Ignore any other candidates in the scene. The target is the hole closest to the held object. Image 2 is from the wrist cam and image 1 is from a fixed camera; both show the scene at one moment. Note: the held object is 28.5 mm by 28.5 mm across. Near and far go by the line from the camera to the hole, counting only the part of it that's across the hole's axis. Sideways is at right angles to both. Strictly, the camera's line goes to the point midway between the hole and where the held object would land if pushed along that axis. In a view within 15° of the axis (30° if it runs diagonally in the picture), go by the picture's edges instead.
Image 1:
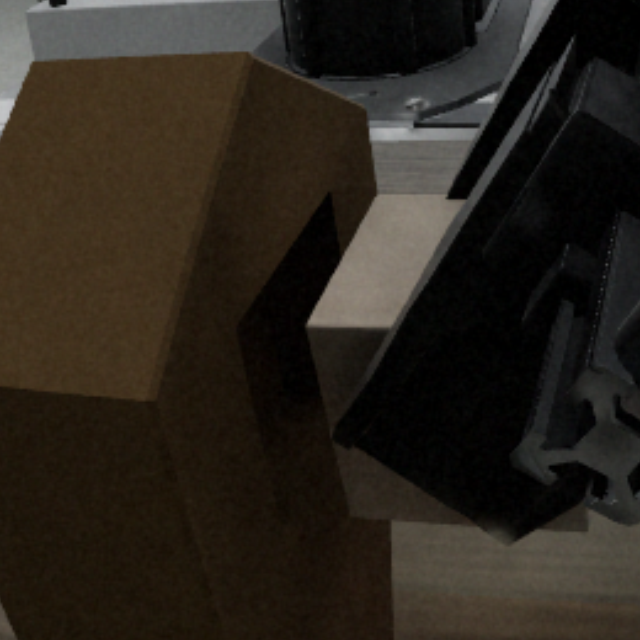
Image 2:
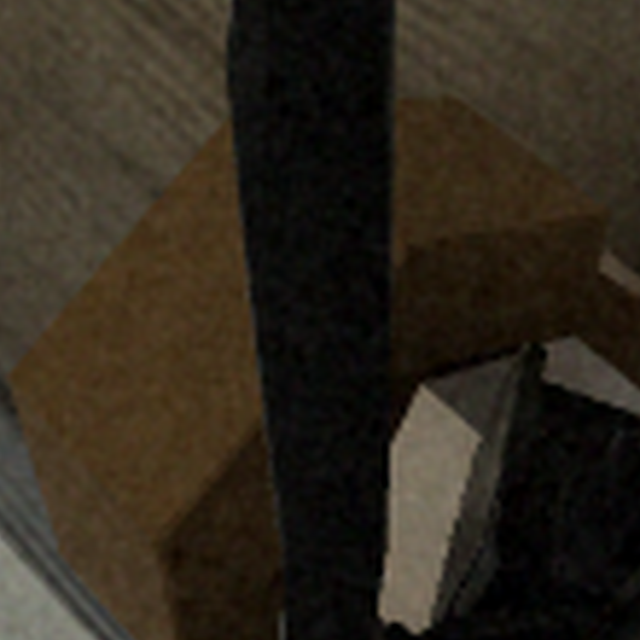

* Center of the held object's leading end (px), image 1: (362,353)
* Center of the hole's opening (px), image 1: (309,369)
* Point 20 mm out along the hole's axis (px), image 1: (475,377)
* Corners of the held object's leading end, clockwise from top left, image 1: (375,193), (408,374), (350,518), (303,325)
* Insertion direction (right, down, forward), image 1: [-0.97, 0.00, 0.26]
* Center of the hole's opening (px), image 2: (401,464)
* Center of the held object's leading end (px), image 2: (454,450)
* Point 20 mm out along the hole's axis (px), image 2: (520,571)
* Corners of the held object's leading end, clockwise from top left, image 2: (420,382), (573,333), (482,505), (330,569)
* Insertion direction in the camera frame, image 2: [-0.71, -0.52, 0.48]
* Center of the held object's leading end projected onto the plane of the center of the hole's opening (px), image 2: (426,425)
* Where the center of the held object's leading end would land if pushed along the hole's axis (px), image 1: (325,351)
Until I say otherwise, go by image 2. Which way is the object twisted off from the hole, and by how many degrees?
Counterclockwise, 3°
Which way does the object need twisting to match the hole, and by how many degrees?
Clockwise, 3°
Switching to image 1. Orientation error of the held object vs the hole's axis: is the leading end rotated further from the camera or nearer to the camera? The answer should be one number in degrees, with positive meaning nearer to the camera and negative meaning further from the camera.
-1
